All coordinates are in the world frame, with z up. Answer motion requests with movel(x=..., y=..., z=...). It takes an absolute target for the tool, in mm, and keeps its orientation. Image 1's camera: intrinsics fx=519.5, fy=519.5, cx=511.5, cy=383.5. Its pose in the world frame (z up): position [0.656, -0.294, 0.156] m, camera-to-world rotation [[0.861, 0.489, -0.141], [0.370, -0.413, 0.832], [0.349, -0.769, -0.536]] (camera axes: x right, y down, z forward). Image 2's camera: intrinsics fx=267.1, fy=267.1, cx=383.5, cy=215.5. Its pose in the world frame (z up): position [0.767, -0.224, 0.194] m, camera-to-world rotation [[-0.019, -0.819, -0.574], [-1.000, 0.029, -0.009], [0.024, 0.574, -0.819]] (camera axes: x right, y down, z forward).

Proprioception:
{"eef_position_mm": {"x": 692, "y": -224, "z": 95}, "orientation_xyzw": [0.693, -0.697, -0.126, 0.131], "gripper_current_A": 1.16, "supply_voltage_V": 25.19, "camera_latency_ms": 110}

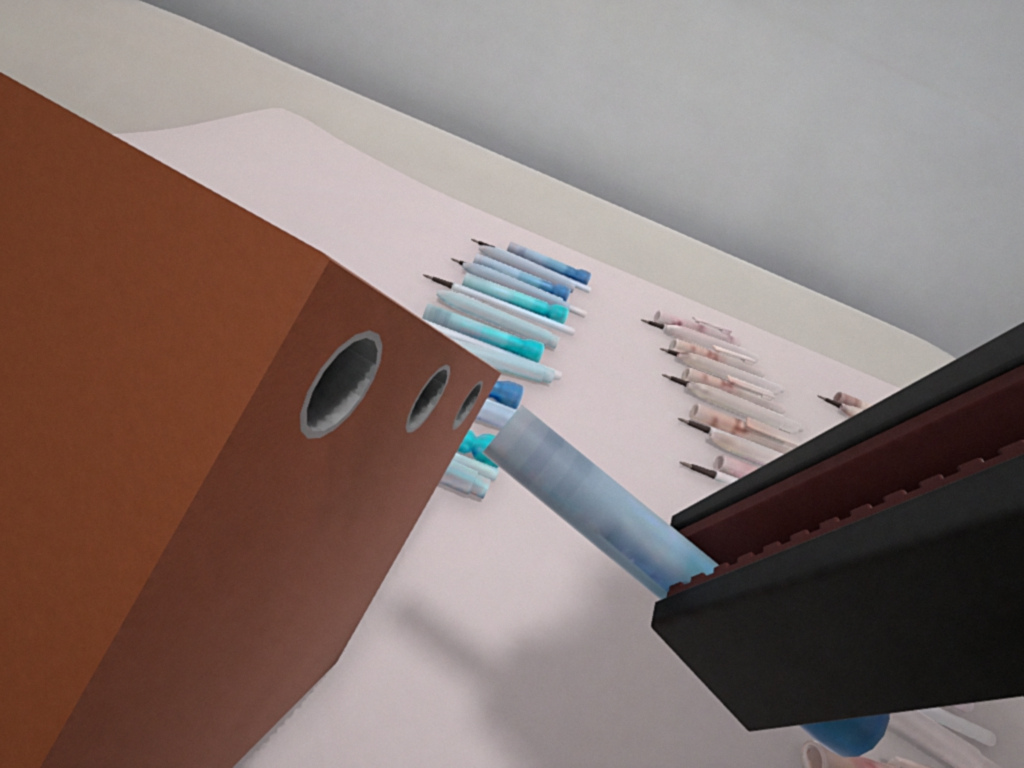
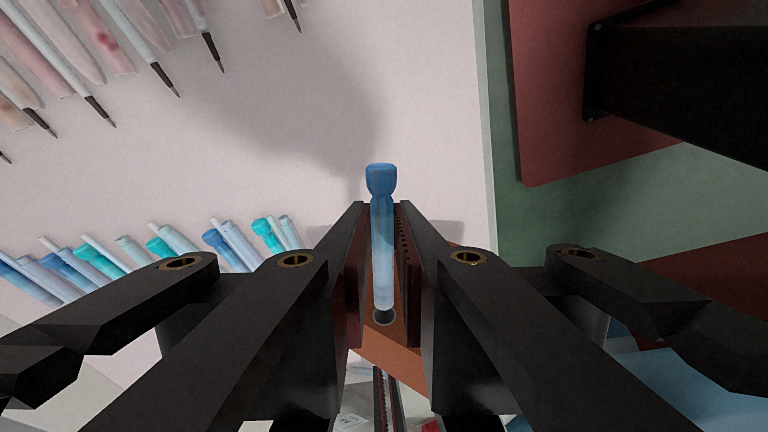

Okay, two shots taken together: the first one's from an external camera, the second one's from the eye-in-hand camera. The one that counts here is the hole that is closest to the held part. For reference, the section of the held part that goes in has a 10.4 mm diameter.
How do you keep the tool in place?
movel(x=692, y=-224, z=95)
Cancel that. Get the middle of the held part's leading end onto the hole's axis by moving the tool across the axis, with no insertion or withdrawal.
movel(x=692, y=-224, z=92)
